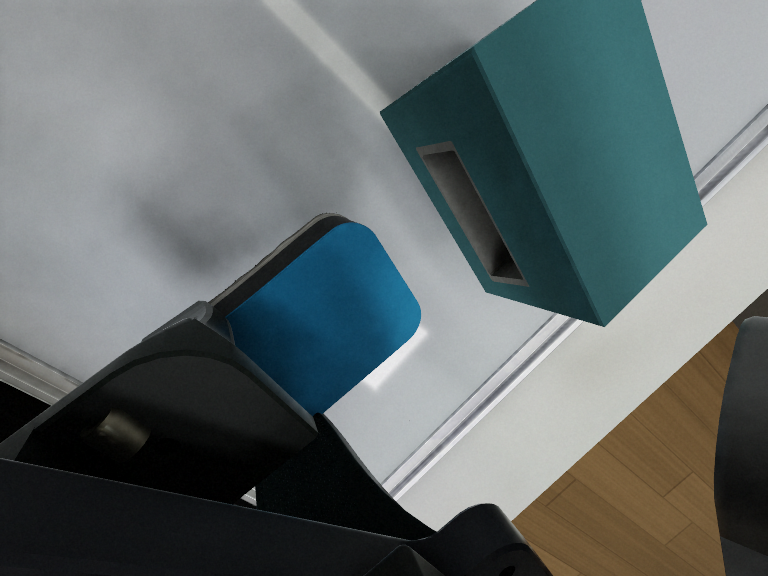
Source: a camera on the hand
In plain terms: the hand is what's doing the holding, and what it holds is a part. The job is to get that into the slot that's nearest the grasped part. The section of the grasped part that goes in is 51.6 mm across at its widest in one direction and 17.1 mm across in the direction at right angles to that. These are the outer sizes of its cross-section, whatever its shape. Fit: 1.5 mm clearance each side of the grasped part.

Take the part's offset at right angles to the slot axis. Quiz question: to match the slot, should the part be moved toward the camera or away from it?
Toward it

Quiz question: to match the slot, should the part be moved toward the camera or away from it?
Toward it

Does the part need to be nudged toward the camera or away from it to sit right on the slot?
Toward it

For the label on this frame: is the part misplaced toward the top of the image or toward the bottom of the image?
Top

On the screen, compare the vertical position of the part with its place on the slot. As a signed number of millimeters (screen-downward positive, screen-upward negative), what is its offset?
-7.3 mm
